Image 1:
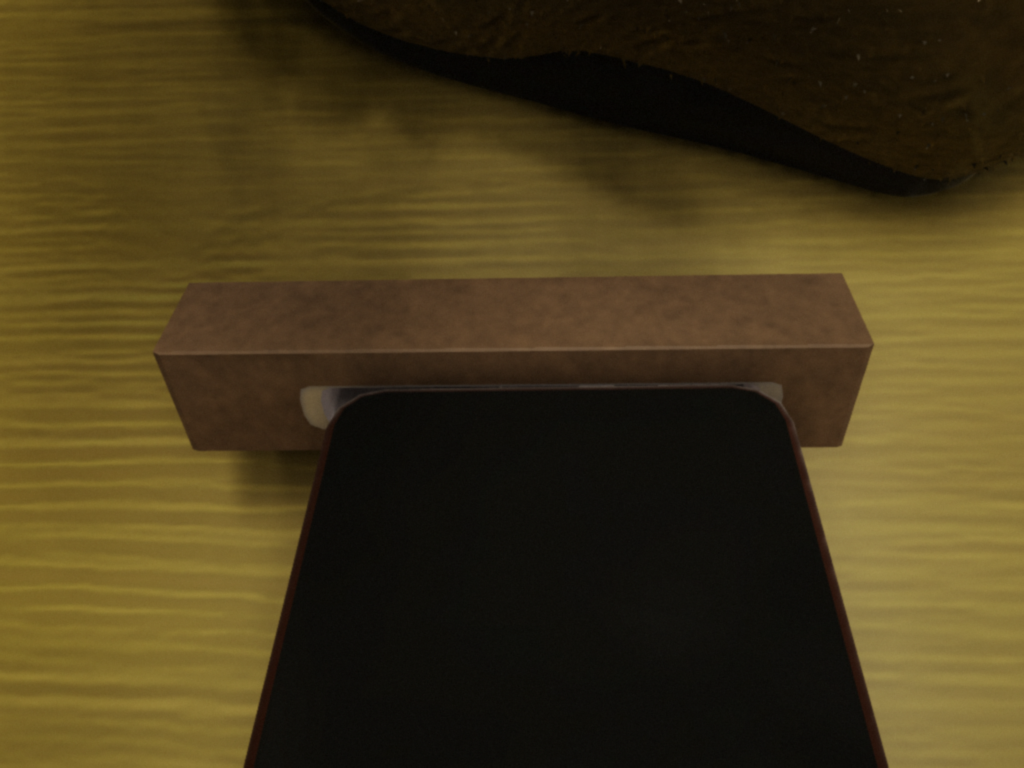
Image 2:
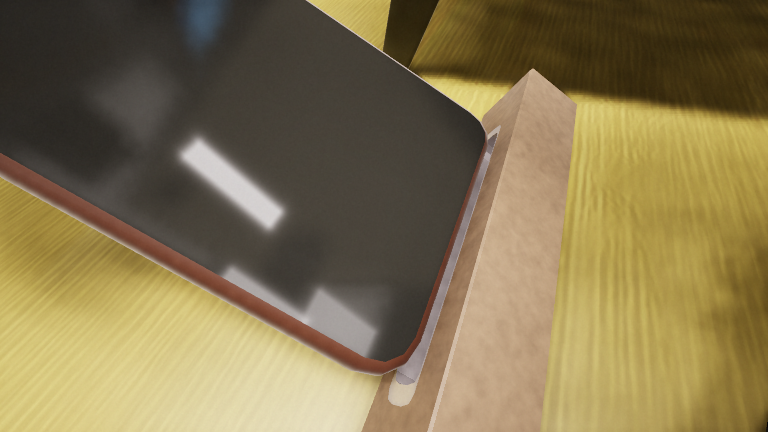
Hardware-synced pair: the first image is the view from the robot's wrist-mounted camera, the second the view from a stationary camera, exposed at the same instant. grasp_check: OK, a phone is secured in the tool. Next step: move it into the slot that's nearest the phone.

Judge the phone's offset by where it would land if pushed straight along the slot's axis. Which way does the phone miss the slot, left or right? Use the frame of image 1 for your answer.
right
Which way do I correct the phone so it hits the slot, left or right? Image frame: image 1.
left
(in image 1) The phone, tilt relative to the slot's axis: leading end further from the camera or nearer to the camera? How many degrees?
3° nearer
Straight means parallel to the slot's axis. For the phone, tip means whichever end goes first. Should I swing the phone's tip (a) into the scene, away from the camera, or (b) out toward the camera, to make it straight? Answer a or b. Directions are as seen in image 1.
a
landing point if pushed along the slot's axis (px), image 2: (462, 235)
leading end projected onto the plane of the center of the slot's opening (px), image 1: (556, 389)
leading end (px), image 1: (556, 399)
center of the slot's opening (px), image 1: (538, 406)
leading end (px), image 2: (455, 230)
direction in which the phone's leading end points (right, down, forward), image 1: [0.03, -0.71, 0.70]
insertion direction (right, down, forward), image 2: [0.82, 0.54, 0.15]
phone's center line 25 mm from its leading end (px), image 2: (364, 172)
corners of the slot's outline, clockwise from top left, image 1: (317, 388), (763, 384), (755, 424), (327, 427)
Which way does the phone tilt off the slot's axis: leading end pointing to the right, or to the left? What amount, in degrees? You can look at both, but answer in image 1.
0°
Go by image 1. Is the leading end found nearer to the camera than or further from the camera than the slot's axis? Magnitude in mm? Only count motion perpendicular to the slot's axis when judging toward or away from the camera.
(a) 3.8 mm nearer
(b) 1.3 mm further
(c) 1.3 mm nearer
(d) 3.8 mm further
a
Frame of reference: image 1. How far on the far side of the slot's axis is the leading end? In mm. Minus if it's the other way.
-3.8
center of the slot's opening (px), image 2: (456, 230)
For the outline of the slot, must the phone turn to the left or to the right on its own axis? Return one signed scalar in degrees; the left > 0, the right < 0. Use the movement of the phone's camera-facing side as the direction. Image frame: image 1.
-1
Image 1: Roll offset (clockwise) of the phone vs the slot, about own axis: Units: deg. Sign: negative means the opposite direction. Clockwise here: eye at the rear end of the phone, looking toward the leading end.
-1
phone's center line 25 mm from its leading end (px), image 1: (557, 523)
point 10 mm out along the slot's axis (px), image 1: (538, 448)
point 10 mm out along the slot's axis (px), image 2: (424, 209)
